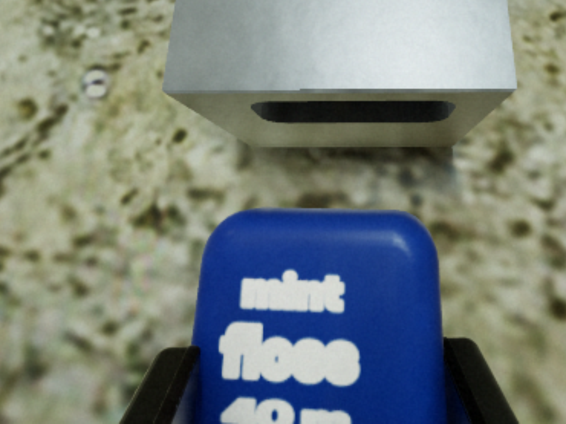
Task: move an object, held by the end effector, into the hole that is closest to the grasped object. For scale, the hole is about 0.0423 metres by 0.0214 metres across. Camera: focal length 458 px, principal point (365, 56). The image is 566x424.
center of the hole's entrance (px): (353, 113)
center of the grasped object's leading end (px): (325, 209)
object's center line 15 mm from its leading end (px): (321, 311)
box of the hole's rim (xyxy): [250, 100, 455, 123]
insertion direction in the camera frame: [0.00, -0.94, 0.34]
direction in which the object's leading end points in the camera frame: [0.01, -0.97, 0.26]
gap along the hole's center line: 20.2 mm
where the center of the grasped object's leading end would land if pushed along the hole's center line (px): (328, 91)
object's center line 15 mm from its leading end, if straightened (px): (322, 312)
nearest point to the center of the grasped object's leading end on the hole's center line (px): (353, 211)
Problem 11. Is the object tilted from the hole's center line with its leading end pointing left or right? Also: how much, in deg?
right, 1 degree
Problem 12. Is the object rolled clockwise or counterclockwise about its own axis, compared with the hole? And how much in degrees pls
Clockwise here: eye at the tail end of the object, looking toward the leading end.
counterclockwise, 5 degrees
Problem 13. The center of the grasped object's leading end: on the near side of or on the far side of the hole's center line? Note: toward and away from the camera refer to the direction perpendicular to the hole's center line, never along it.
near side
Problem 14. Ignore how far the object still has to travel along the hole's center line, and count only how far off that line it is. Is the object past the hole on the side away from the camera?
No
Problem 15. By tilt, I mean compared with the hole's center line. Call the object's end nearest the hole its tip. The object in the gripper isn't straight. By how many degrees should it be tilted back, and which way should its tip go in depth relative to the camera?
4°, tip away from the camera
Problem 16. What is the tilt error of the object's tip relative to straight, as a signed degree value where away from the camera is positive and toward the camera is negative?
-4°
